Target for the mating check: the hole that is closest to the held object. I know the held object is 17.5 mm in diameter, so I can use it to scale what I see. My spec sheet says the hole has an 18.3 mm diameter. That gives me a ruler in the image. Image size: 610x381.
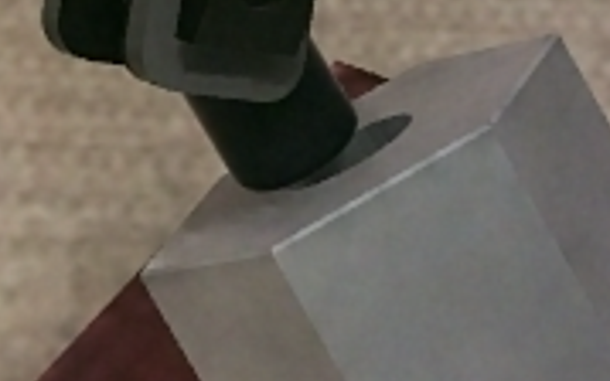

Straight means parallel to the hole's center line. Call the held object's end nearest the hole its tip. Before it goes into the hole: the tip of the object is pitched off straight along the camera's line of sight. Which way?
Away from the lens
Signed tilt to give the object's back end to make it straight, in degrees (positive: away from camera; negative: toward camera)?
+10.0°
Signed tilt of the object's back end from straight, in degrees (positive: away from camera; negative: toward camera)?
-10.0°
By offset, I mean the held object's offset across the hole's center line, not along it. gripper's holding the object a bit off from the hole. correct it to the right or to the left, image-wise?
to the right
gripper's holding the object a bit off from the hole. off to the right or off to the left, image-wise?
to the left
